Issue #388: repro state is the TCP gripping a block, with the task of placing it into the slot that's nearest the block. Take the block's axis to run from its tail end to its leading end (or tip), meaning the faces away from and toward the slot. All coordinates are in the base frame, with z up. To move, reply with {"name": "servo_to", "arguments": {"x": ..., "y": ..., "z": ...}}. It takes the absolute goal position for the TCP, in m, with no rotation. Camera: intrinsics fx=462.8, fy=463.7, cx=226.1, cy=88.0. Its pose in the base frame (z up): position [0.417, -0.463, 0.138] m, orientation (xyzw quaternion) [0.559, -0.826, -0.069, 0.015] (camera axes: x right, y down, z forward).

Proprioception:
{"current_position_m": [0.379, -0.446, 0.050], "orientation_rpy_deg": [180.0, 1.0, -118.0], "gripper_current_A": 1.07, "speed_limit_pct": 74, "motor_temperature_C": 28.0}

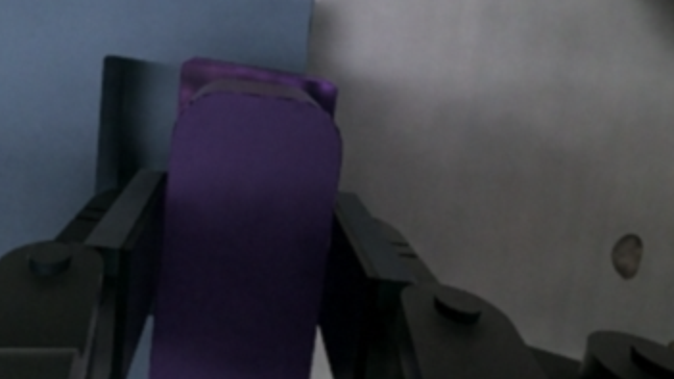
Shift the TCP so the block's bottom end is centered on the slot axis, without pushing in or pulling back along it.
{"name": "servo_to", "arguments": {"x": 0.387, "y": -0.427, "z": 0.050}}
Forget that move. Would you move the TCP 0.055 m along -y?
{"name": "servo_to", "arguments": {"x": 0.379, "y": -0.501, "z": 0.050}}
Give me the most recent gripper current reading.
1.07 A
